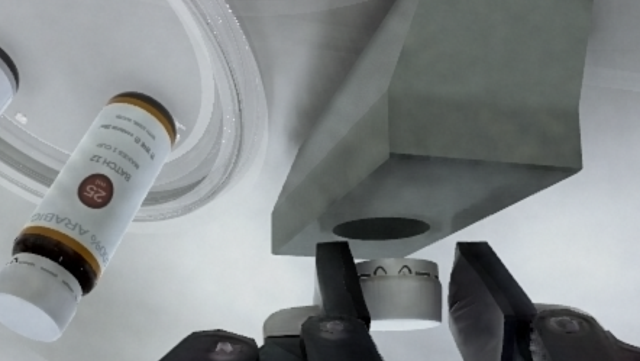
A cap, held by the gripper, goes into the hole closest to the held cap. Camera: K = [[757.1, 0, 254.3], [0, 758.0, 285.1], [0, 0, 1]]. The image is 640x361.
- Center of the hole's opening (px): (380, 229)
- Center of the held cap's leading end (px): (391, 266)
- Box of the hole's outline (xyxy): [332, 217, 430, 240]
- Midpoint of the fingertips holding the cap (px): (393, 282)
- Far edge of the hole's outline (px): (381, 240)
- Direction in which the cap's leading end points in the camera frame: [0.00, -0.99, 0.16]
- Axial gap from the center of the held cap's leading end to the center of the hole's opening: 10.6 mm
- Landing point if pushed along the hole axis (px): (390, 221)

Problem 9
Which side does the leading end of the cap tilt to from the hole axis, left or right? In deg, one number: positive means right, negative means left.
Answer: 0

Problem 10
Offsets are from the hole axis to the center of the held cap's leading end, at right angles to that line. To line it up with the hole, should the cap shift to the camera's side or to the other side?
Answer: the other side

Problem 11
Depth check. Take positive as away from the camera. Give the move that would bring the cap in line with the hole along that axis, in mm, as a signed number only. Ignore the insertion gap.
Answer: +7.3
